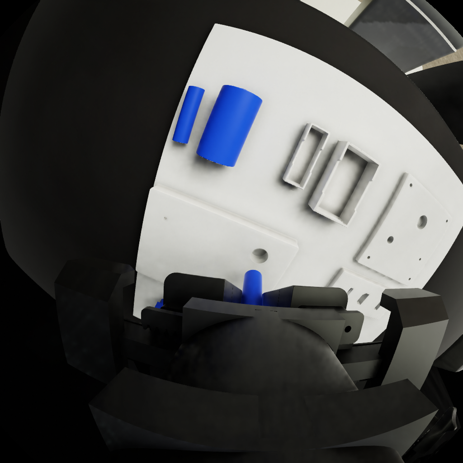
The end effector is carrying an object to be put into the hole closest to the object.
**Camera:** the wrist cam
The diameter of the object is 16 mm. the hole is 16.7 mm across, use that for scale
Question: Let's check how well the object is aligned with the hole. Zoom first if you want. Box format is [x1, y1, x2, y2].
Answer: [200, 230, 300, 330]
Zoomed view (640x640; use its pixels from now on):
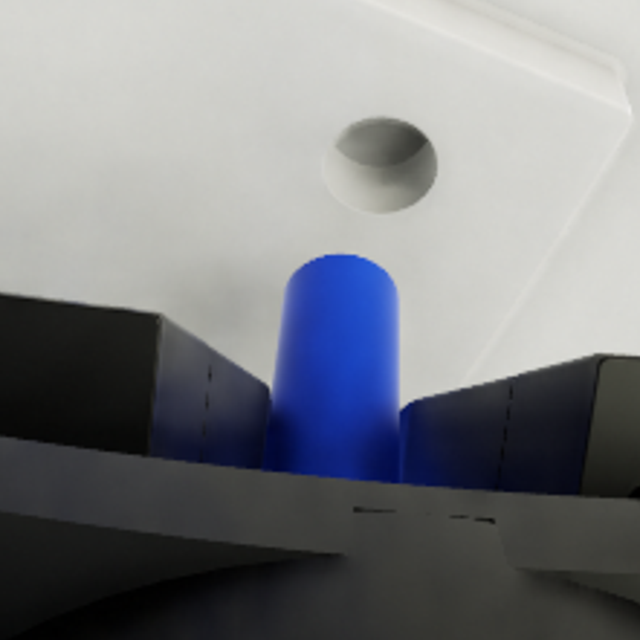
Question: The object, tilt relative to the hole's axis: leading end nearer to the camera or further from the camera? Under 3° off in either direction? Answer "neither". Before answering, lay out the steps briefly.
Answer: Leading end at [341, 300]
30 mm back along its center line: [332, 441]
If it were straight, that would be at [335, 449]
The difference has a component of 7.5 px nearer to the camera
At about 5.94 px/mm, that's 7.5 / 5.94 = 1.3 mm
Its tail end leans asin(1.3 / 30) = 2° that way, so its leading end points further from the camera
=> neither
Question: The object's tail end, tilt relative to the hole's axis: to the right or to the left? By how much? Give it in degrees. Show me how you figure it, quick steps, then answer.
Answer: Leading end at [341, 300]
30 mm back along its center line: [332, 441]
If it were straight, that would be at [335, 449]
The difference has a component of 3.3 px to the left
At about 8.34 px/mm, that's 3.3 / 8.34 = 0.4 mm
Its tail end leans asin(0.4 / 30) = 1° that way, so its leading end points to the right
=> Left, 1°
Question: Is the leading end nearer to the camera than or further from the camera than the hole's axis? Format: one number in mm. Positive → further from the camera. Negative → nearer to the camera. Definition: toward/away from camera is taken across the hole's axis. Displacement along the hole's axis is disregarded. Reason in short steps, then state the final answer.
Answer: Leading end at [341, 300], hole at [380, 167]
Gap along the axis ≈ 21.8 mm
Pushed straight in, it lands at [344, 212]
Its miss has a component of 45.9 px further from the camera
Scale that way ≈ 5.58 px/mm
Offset = 45.9 / 5.58 = 8.2 mm
=> 8.2
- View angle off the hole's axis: 32°
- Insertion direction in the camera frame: [0.11, -0.42, 0.90]
